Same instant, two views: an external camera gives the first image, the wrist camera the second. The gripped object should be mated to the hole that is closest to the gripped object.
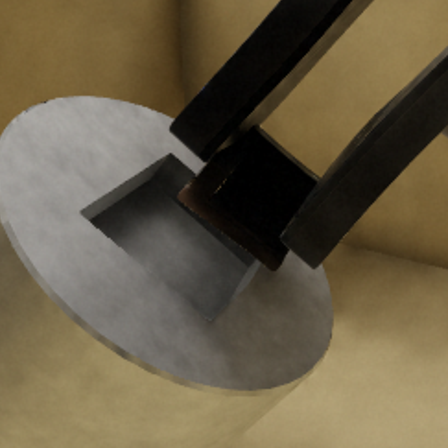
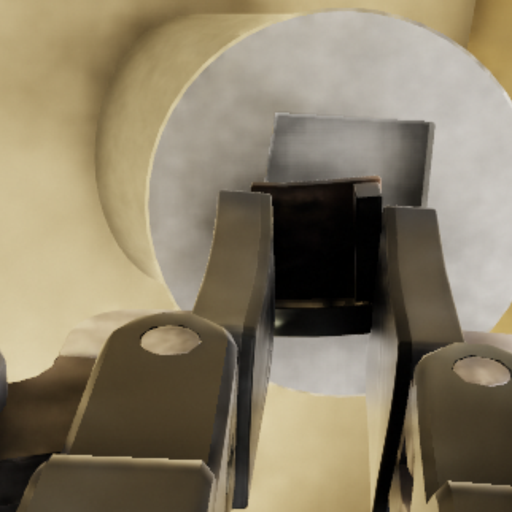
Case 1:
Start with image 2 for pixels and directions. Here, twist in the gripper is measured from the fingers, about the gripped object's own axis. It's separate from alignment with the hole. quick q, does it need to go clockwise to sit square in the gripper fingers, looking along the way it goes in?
yes
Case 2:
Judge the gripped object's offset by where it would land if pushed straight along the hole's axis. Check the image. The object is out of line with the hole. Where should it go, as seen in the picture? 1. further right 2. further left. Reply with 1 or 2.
1
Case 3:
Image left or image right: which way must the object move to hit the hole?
Image right
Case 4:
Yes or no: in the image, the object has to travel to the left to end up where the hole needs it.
No
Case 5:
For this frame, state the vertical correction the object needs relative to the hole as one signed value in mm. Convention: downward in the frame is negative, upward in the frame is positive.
+4.7 mm
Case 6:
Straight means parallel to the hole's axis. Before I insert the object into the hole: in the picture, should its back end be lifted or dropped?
Lifted
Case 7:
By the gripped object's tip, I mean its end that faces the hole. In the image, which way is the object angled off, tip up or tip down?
Tip up
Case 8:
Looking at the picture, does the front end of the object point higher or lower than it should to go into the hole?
higher
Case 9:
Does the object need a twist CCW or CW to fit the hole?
It needs a 6.2° twist CW.
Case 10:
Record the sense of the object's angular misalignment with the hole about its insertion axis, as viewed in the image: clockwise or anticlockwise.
anticlockwise
